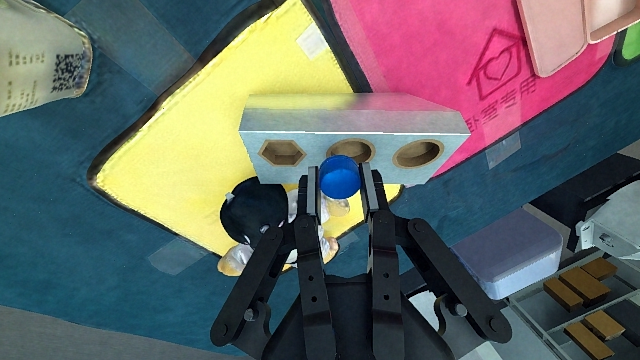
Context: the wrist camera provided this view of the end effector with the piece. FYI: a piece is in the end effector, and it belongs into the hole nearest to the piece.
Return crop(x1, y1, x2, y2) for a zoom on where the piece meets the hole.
crop(270, 90, 390, 210)
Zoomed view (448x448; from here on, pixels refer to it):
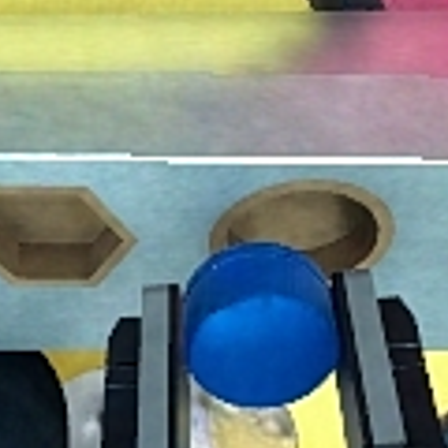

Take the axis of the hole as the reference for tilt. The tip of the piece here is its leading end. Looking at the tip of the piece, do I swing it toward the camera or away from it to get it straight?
Toward

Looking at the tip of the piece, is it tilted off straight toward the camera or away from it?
Away

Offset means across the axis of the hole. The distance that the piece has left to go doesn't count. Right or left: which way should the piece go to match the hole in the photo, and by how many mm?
Right, 10.7 mm

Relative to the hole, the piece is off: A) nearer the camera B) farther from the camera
A

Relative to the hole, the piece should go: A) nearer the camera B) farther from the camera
B
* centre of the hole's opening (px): (301, 242)
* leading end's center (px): (256, 302)
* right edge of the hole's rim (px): (379, 233)
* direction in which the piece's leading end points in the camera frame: [0.02, -0.65, 0.76]
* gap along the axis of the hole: 19.8 mm
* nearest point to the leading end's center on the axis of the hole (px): (309, 317)
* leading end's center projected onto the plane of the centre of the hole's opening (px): (250, 225)
